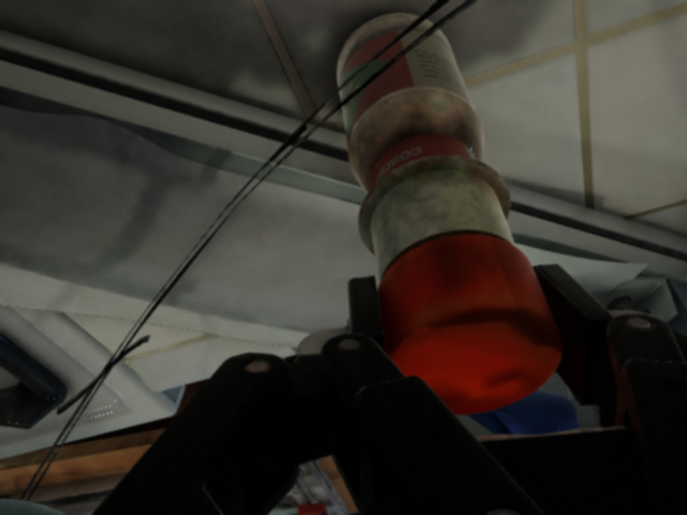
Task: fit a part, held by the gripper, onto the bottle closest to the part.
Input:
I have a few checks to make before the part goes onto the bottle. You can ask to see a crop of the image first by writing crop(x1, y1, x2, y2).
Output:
crop(300, 180, 570, 450)
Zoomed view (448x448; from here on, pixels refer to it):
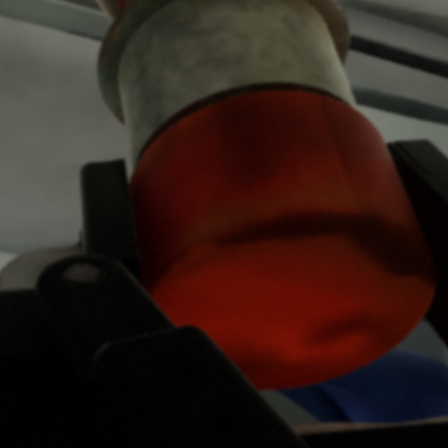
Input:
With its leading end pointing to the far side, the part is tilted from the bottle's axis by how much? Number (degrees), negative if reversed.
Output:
4
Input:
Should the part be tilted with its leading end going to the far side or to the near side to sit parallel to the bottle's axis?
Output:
near side
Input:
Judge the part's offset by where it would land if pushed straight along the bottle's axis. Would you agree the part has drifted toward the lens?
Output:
No
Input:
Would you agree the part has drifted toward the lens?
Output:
No
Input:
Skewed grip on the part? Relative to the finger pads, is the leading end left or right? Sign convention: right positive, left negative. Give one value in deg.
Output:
-1
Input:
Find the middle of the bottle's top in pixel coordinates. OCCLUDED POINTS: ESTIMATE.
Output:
(250, 165)
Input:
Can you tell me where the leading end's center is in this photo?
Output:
(256, 188)
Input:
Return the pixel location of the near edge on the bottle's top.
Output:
(229, 87)
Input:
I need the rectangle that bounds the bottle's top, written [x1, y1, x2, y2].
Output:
[133, 82, 367, 235]
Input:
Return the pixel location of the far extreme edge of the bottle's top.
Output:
(267, 231)
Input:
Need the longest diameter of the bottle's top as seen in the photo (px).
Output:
237 px
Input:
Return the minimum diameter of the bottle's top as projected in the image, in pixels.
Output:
147 px
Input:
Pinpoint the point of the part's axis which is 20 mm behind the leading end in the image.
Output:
(283, 286)
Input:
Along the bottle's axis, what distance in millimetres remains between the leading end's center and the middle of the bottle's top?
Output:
2 mm
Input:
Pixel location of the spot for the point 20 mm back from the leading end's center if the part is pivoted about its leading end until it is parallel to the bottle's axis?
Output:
(284, 292)
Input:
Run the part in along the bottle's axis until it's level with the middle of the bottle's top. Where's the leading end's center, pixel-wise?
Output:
(254, 178)
